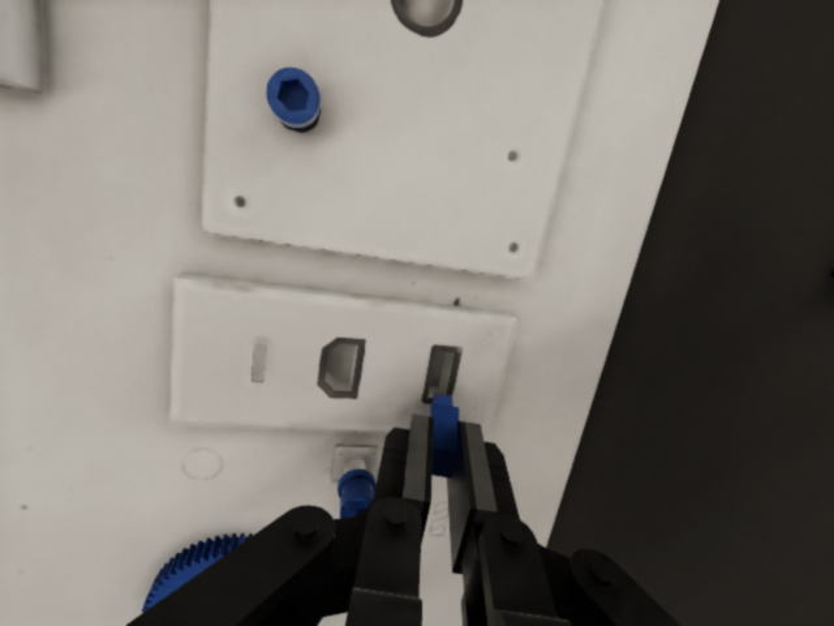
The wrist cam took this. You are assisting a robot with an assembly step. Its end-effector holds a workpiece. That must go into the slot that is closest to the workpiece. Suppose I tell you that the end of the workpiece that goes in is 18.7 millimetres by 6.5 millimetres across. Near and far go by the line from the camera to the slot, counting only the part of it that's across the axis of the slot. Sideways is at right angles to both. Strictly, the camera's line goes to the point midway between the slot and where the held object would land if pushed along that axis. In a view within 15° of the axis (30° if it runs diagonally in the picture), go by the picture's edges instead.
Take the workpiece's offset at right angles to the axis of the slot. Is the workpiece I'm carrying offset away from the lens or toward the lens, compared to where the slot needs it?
It's offset away from the lens.

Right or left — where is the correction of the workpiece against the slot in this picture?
Right

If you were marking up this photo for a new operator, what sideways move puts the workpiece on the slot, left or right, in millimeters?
Right, 8.2 mm

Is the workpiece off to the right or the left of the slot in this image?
The left

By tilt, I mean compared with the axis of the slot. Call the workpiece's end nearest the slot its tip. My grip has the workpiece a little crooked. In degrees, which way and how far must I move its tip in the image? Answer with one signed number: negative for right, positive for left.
11.8°
